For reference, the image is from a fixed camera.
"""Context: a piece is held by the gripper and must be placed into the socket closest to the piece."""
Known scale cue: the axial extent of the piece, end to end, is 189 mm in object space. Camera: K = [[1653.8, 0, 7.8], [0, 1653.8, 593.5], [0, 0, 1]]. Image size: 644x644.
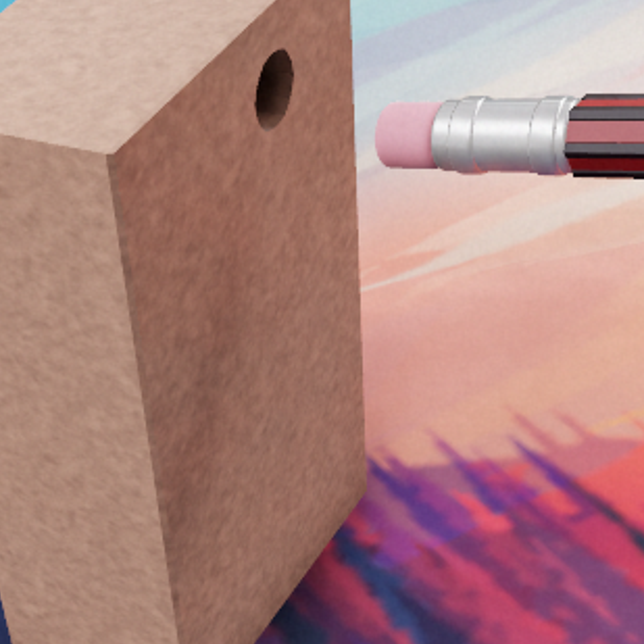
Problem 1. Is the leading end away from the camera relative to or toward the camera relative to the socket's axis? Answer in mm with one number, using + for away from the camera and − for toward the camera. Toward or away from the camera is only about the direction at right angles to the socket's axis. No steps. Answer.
-1.2
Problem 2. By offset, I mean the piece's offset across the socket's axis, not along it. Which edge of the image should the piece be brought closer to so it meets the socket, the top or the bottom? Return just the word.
top
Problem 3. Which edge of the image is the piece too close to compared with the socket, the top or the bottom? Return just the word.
bottom
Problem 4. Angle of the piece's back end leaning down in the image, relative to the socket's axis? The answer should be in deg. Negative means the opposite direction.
-8
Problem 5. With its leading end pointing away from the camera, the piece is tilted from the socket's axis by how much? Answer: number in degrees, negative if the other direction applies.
5
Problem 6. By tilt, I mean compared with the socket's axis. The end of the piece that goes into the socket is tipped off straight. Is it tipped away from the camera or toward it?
away
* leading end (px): (386, 135)
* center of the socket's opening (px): (274, 90)
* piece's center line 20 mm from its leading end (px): (560, 135)
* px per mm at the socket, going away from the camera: 3.8
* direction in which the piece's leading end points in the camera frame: [-0.77, -0.17, 0.61]
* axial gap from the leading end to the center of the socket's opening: 15.4 mm
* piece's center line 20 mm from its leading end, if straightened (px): (561, 163)
